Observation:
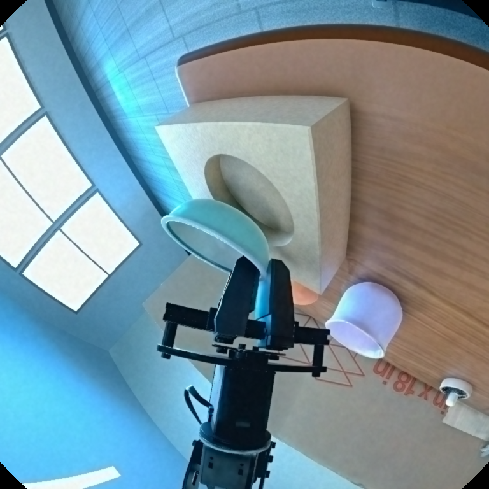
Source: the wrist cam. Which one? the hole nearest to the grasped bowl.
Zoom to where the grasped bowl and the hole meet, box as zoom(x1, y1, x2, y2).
zoom(140, 110, 320, 290)
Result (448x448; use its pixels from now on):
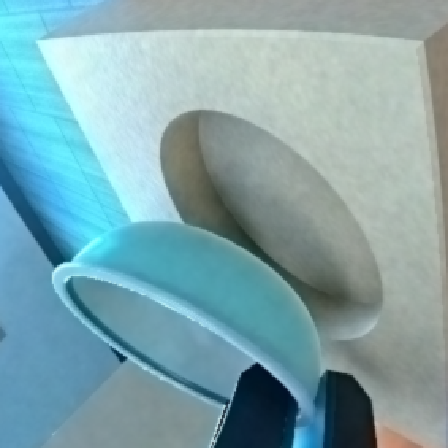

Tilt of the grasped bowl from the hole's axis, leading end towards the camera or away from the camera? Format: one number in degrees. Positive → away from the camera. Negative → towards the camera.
+2

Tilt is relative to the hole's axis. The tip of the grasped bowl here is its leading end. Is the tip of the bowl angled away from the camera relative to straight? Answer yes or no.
yes

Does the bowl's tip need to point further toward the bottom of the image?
Yes

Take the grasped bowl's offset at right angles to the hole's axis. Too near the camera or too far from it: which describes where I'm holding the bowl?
Too far from it.

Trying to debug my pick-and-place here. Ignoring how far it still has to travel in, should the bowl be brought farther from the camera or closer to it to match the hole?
Closer
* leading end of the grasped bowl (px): [223, 277]
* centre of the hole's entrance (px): [261, 234]
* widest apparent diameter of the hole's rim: 289 px
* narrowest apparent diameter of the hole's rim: 139 px
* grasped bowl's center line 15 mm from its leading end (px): [195, 326]
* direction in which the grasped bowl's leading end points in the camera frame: [0.44, -0.84, 0.33]
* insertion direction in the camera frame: [0.64, -0.68, 0.34]
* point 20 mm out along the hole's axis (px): [203, 290]
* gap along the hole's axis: 9 mm
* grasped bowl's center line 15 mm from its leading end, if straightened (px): [182, 317]
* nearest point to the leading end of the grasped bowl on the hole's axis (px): [236, 257]
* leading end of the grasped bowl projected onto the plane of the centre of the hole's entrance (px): [245, 255]
